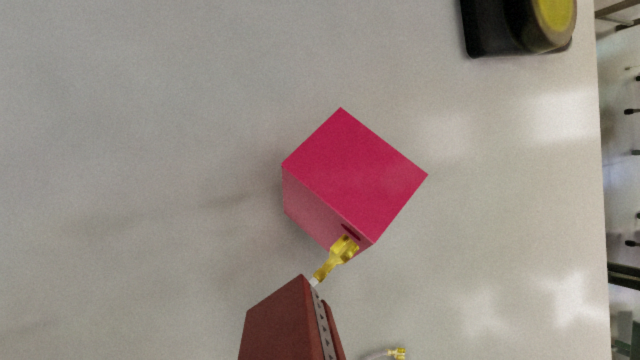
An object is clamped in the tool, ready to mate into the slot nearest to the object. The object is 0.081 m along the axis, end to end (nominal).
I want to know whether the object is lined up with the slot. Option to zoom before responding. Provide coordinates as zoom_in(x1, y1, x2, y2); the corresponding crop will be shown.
zoom_in(290, 200, 390, 300)
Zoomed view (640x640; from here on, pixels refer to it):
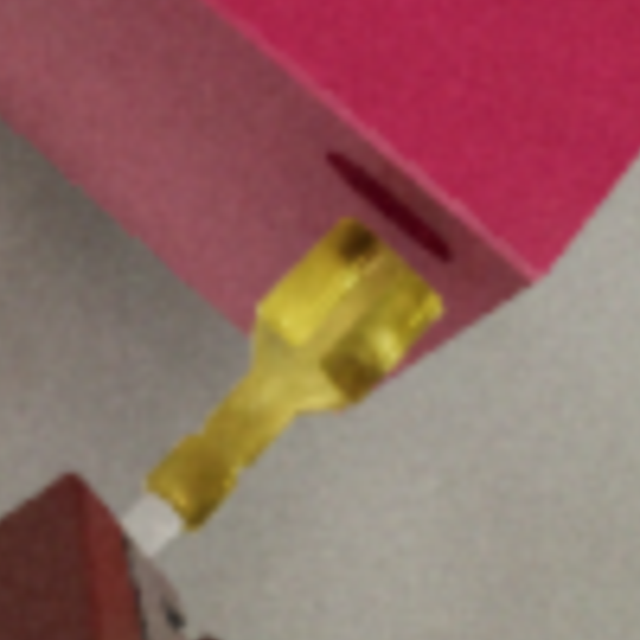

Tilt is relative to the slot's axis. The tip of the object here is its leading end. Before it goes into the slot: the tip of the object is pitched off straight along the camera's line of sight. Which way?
Away from the lens

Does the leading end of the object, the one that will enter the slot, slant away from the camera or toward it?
away

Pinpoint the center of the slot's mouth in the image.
(389, 206)

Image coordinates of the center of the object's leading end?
(398, 255)

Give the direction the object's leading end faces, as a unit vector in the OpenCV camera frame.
[0.64, -0.60, 0.48]

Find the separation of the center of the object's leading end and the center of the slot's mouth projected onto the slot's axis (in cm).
0.2 cm

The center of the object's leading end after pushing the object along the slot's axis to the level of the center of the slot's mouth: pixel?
(418, 231)

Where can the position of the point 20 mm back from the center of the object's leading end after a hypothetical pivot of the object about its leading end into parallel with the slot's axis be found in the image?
(151, 558)

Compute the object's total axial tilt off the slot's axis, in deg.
9 degrees
